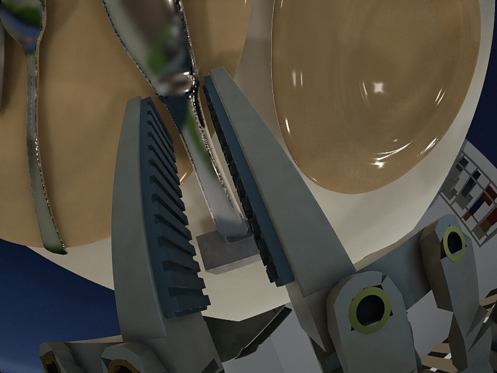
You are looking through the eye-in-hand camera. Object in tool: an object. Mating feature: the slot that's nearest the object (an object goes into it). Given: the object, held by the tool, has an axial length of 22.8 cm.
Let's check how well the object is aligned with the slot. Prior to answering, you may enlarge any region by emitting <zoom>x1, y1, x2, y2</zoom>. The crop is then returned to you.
<zoom>190, 180, 290, 280</zoom>
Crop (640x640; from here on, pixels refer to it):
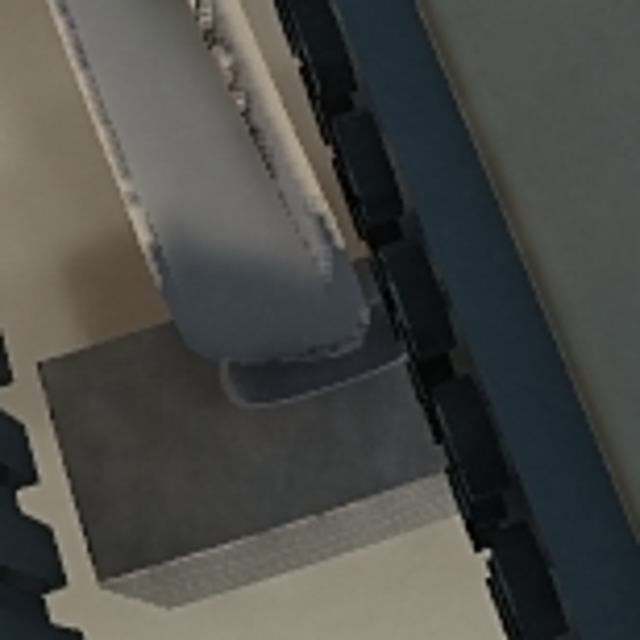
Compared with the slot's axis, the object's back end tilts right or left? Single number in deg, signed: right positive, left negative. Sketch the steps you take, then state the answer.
Leading end at (286, 349)
50 mm back along its center line: (188, 116)
If it were straight, that would be at (221, 185)
The difference has a component of 38.3 px left
At about 13.14 px/mm, that's 38.3 / 13.14 = 2.9 mm
Its back end leans asin(2.9 / 50) = 3° that way, so its leading end points right
Answer: -3
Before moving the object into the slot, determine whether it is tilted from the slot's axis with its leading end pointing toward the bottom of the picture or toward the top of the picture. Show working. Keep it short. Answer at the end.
Leading end at (286, 349)
50 mm back along its center line: (188, 116)
If it were straight, that would be at (221, 185)
The difference has a component of 71.4 px toward the top of the picture
At about 12.34 px/mm, that's 71.4 / 12.34 = 5.8 mm
Its back end leans asin(5.8 / 50) = 7° that way, so its leading end points toward the bottom of the picture
Answer: Down
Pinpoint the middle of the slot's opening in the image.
(322, 353)
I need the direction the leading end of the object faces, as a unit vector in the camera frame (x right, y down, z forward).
[0.09, 0.55, 0.83]
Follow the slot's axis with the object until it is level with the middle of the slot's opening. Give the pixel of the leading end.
(286, 350)
